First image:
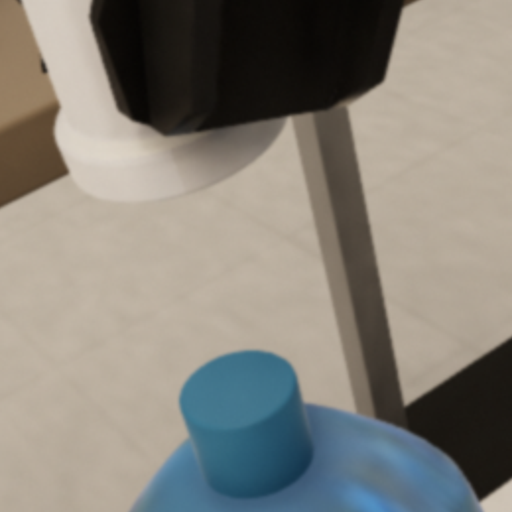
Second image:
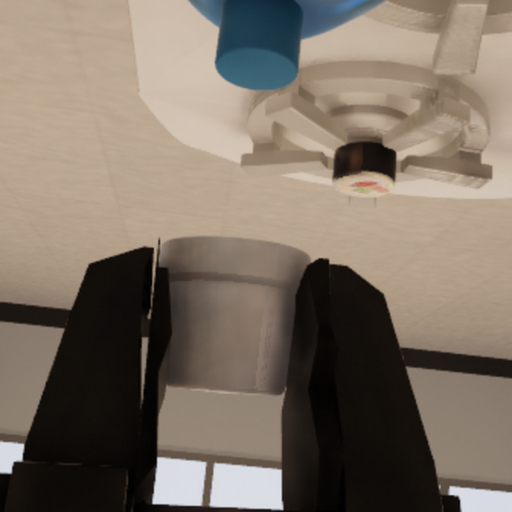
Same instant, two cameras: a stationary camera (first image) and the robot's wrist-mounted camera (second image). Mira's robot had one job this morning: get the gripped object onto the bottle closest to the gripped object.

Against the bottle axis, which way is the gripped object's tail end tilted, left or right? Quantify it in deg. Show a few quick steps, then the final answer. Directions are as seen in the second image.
Leading end at (236,251)
20 mm back along its center line: (226,369)
If it were straight, that would be at (223,368)
The difference has a component of 2.9 px right
At about 6.1 px/mm, that's 2.9 / 6.1 = 0.5 mm
Its tail end leans asin(0.5 / 20) = 1° that way, so its leading end points left
Answer: Right, 1°
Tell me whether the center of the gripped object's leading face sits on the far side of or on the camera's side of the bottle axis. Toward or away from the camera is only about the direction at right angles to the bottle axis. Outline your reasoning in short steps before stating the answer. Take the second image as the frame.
The second image: leading end at (236,251), bottle at (256,71)
The first image: leading end at (180,136), bottle at (236,386)
Let g be the gap along the axis, d the offset away from the second image's camera, and s the offset to the right in the second image
s ≈ 0.1 mm
In the second image it looks 29.9 mm out along the axis: 0.87 g + 0.49 d = 29.9
In the first image it looks 1.8 mm across the axis (right is positive): -0.91 d + 0.42 s = 1.8
Solving: g = 35.5 mm, d = -1.9 mm
Answer: Camera's side
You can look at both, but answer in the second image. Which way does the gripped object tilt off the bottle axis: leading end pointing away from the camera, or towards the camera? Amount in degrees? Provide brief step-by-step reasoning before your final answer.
Leading end at (236,251)
20 mm back along its center line: (226,369)
If it were straight, that would be at (223,368)
The difference has a component of 1.3 px away from the camera
At about 0.71 px/mm, that's 1.3 / 0.71 = 1.8 mm
Its tail end leans asin(1.8 / 20) = 5° that way, so its leading end points towards the camera
Answer: Towards, 5°
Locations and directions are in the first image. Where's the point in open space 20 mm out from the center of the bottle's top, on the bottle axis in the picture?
(198,258)
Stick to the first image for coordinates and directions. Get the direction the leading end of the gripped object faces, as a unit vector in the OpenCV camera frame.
[0.28, 0.75, 0.60]
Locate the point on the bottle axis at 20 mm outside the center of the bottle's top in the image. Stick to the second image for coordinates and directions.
(244,171)
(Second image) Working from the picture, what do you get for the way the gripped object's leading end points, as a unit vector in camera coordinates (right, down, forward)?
[0.08, -0.98, 0.18]
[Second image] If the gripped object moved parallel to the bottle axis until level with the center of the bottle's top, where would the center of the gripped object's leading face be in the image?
(257,66)
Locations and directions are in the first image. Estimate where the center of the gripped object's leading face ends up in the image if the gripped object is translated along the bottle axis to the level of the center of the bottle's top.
(249,379)
